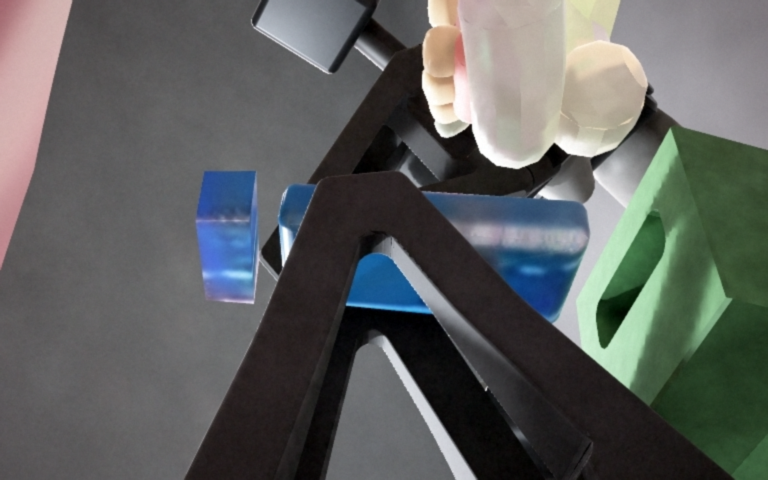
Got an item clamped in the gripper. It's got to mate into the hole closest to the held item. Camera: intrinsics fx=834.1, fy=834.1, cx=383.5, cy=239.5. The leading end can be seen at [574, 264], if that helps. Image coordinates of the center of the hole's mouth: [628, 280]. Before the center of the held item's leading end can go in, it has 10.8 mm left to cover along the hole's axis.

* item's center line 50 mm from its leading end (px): [290, 244]
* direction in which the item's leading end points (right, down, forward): [0.99, 0.07, 0.07]
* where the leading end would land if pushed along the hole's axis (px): [632, 279]
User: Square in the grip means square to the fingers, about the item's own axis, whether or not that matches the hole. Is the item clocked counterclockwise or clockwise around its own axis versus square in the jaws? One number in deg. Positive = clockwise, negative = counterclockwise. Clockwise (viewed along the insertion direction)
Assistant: -6
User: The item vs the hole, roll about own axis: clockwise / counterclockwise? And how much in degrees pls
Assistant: clockwise, 8°
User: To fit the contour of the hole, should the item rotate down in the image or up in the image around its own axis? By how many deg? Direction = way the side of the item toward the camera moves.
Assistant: up, 8°
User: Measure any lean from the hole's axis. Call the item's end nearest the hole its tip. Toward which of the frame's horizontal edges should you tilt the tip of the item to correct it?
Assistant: Toward the bottom edge
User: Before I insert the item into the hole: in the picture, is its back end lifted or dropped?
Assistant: Dropped
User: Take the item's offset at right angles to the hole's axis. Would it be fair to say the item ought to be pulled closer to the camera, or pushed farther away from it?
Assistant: pushed
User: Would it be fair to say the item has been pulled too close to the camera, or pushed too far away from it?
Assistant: pulled
